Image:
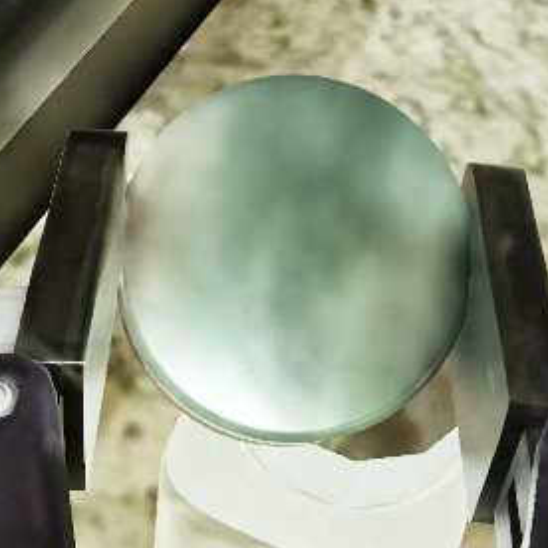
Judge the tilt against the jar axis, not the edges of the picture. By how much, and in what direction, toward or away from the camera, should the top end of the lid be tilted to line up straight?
24° away from the camera
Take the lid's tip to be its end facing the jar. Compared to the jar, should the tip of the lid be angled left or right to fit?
Right.
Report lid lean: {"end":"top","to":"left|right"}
{"end":"top","to":"right"}
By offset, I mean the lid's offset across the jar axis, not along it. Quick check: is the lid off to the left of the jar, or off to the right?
It's off to the left.
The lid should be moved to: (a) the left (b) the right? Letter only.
b
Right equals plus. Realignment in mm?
12.5 mm
